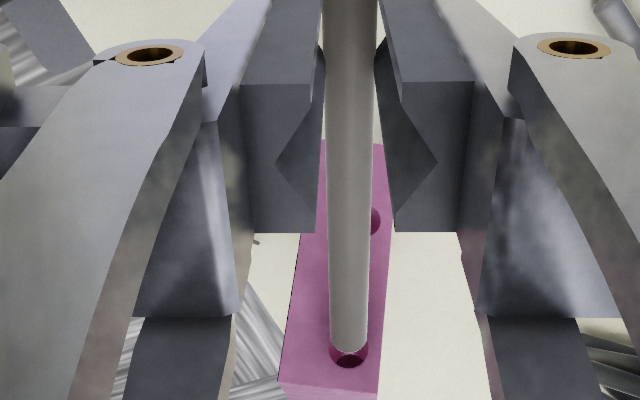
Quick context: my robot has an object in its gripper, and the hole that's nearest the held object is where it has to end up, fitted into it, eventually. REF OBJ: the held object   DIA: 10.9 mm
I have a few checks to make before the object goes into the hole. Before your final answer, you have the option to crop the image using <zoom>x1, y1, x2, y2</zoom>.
<zoom>270, 230, 440, 400</zoom>
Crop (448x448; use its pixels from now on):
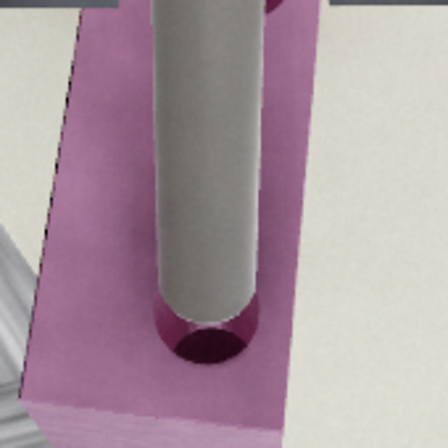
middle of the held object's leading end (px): (206, 291)
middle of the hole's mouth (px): (206, 310)
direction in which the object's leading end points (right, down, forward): [0.03, 0.80, 0.61]
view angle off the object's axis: 39°
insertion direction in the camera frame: [0.06, 0.45, 0.89]
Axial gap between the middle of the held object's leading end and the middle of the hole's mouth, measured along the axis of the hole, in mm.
Unclear when looking along the axis: about 0 to 10 mm. A side view would settle it.
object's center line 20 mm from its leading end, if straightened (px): (202, 246)
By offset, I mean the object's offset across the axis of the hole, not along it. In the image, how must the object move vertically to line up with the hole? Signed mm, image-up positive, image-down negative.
-0.6 mm
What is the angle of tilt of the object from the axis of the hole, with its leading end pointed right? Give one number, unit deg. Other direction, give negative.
-2
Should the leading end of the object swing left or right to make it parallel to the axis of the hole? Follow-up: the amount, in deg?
2° right
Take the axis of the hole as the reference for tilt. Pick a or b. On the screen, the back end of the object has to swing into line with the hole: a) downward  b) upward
a
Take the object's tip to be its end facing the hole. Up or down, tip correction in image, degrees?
Up 26°
